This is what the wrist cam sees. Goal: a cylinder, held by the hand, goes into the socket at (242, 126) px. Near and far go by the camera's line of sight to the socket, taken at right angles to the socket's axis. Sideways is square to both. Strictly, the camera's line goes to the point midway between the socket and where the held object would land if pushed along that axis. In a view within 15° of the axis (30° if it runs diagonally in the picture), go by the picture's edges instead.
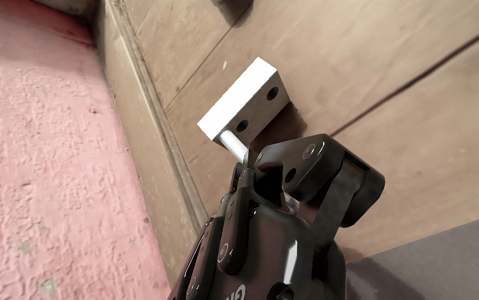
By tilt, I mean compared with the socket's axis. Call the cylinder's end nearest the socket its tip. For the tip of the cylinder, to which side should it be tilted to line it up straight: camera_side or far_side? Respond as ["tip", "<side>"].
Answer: ["tip", "far_side"]

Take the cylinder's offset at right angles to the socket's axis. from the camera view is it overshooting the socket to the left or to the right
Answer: to the left

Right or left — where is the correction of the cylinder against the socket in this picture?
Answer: Right

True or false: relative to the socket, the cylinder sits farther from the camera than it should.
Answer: False

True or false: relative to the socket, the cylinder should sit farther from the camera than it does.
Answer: True

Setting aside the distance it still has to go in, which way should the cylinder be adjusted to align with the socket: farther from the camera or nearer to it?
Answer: Farther
